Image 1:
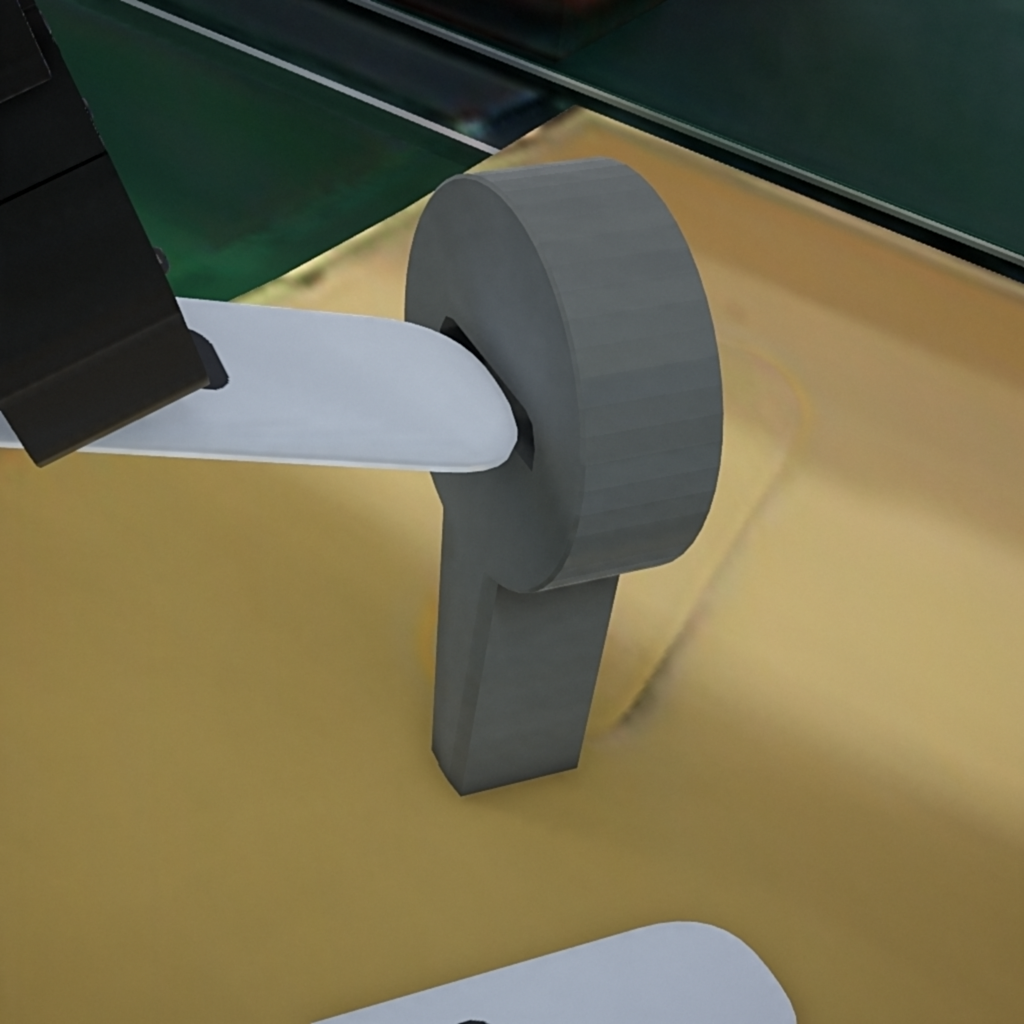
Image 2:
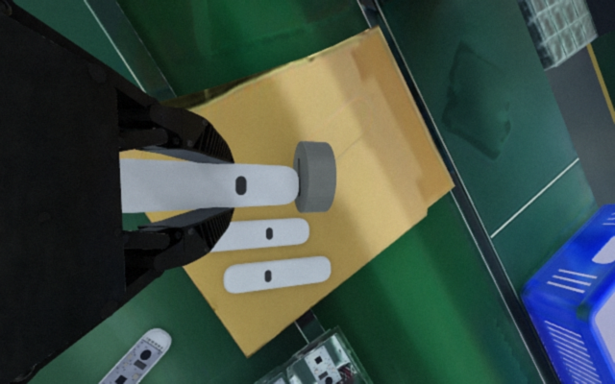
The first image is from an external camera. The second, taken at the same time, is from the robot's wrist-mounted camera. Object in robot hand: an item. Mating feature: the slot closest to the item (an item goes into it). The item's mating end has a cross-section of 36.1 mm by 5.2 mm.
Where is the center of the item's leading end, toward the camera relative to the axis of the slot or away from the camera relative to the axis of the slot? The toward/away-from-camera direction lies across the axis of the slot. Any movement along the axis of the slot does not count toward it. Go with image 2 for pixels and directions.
Toward

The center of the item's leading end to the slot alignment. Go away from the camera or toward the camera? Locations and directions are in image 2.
Away

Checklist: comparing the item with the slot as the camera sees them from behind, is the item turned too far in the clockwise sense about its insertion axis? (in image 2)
Yes

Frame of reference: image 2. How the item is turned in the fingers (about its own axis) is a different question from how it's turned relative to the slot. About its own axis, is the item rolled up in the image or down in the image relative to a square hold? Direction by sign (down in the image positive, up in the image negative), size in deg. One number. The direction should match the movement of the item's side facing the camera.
1.4

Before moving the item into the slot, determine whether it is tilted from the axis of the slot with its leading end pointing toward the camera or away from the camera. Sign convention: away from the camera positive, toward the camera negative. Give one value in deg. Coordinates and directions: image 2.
15.3

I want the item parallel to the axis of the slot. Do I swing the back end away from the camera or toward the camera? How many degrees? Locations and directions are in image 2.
15.3 deg away

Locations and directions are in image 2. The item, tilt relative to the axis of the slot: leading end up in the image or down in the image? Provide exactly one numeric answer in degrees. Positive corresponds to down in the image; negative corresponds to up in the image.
0.3

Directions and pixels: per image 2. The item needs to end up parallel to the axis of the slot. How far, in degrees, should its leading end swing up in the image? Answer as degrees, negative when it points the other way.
0.3

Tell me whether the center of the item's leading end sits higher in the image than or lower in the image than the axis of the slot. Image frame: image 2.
Lower
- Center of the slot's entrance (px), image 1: x=485, y=386
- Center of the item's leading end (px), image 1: x=500, y=396
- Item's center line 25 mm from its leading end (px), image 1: x=374, y=386
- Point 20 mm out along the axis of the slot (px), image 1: x=381, y=403
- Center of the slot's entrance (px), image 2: x=299, y=177
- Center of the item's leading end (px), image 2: x=298, y=185
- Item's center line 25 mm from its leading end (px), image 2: x=276, y=185
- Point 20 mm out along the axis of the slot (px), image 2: x=280, y=177
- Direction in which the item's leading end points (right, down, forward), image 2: [0.86, -0.02, 0.51]
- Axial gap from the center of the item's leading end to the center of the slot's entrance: 1.4 mm
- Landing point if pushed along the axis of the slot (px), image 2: x=300, y=185
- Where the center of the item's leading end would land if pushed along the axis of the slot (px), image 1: x=507, y=395
